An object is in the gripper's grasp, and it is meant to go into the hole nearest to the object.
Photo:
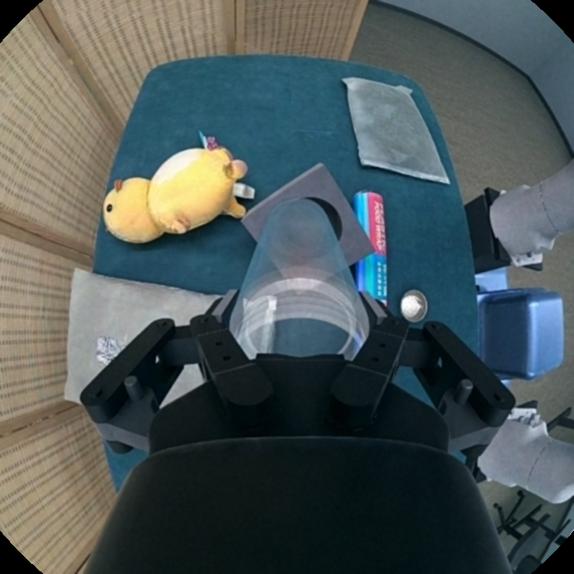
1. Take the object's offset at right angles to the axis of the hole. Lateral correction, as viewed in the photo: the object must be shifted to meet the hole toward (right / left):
Right

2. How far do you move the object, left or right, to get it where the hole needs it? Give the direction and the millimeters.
12.9 mm right

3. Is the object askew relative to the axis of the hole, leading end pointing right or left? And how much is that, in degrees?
left, 1°

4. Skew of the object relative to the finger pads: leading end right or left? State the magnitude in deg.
0°

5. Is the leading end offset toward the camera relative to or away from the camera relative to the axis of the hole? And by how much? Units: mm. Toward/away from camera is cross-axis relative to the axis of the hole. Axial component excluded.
toward, 3.7 mm

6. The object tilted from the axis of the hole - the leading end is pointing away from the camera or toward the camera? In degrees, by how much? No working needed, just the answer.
toward, 1°

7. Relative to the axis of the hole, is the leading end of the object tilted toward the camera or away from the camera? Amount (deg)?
toward, 1°
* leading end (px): (297, 227)
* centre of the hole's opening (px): (309, 229)
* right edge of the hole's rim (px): (342, 227)
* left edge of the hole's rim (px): (277, 231)
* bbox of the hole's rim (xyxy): [277, 197, 342, 258]
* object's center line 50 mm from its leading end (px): (298, 244)
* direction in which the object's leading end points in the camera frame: [0.03, -0.51, 0.86]
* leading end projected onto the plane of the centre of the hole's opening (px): (297, 226)
